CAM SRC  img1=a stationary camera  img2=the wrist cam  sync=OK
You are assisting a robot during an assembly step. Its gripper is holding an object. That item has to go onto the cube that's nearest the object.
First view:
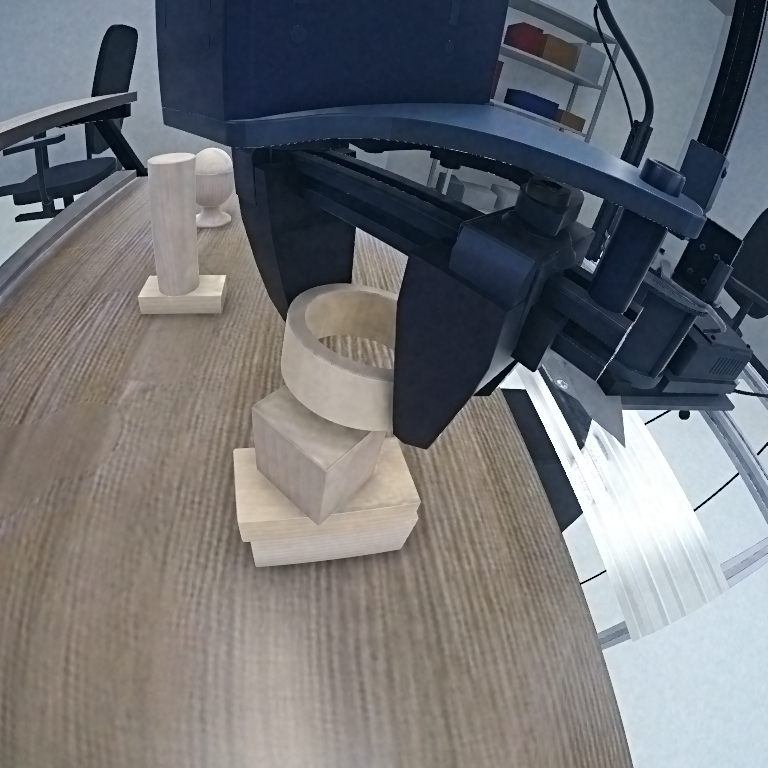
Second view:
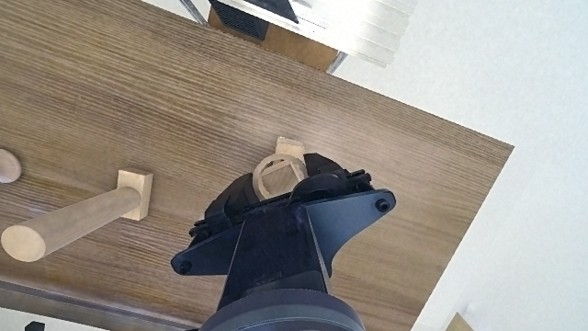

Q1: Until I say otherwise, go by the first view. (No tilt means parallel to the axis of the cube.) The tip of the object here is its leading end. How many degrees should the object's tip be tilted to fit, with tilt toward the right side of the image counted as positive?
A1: 4°
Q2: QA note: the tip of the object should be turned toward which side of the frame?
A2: Right
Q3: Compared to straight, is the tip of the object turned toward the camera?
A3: Yes
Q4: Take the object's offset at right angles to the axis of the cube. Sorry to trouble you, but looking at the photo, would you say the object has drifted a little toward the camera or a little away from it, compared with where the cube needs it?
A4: away
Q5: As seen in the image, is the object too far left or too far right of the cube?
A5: Too far right
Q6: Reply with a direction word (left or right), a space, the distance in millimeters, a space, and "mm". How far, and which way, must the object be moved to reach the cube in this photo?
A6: left 8.0 mm
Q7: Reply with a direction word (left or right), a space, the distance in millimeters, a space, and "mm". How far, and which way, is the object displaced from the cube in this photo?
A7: right 8.0 mm
